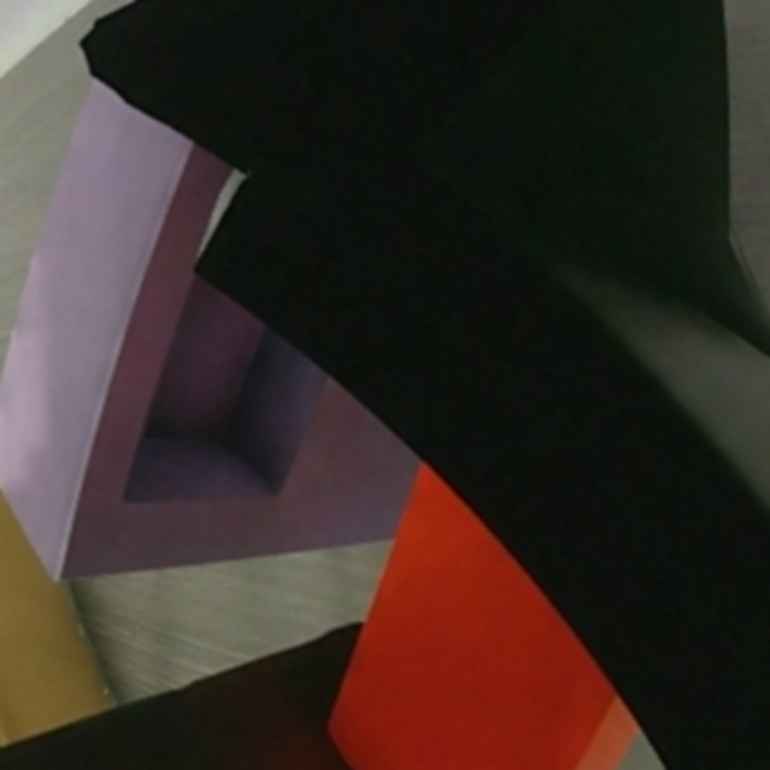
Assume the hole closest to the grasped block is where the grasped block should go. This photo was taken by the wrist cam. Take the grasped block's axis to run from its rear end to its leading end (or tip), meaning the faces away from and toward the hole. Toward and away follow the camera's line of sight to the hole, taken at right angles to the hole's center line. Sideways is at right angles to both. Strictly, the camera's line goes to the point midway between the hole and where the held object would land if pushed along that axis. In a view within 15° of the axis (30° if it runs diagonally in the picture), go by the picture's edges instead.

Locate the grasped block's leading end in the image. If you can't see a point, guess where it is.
[455, 538]
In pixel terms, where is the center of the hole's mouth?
[273, 319]
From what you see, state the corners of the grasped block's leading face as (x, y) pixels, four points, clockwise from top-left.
[474, 309], [586, 335], [443, 684], [318, 743]
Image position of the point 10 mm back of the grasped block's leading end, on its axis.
[528, 583]
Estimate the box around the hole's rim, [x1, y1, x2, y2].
[120, 79, 429, 503]
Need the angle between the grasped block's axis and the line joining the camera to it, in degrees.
64
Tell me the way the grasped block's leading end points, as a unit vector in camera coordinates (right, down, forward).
[-0.76, -0.43, 0.49]
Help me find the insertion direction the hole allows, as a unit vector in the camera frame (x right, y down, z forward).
[-0.69, -0.51, 0.50]
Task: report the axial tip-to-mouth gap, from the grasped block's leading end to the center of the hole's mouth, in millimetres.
30
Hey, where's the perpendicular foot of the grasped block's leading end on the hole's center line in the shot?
[449, 449]
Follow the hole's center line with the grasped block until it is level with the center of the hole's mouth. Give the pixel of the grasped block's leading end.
[295, 406]
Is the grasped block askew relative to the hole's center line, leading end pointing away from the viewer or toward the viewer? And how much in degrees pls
0°
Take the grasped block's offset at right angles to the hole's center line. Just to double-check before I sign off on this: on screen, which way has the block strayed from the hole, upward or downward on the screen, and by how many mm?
Downward, 7 mm
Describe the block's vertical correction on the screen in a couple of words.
Move it up
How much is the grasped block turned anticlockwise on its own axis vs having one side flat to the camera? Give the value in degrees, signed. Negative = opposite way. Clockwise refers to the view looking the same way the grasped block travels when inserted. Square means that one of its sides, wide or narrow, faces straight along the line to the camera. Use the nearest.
24
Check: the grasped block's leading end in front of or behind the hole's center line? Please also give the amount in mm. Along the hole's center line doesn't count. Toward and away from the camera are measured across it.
13 mm behind
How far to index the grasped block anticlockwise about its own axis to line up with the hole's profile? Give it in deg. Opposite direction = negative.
-1
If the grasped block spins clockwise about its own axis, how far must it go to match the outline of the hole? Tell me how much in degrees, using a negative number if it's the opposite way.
1
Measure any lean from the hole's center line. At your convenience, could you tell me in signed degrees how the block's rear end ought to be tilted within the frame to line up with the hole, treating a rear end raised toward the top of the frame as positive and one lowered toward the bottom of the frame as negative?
-6°
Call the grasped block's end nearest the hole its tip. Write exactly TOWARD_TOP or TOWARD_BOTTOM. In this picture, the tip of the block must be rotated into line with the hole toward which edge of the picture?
TOWARD_TOP
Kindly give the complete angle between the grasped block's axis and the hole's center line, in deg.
6
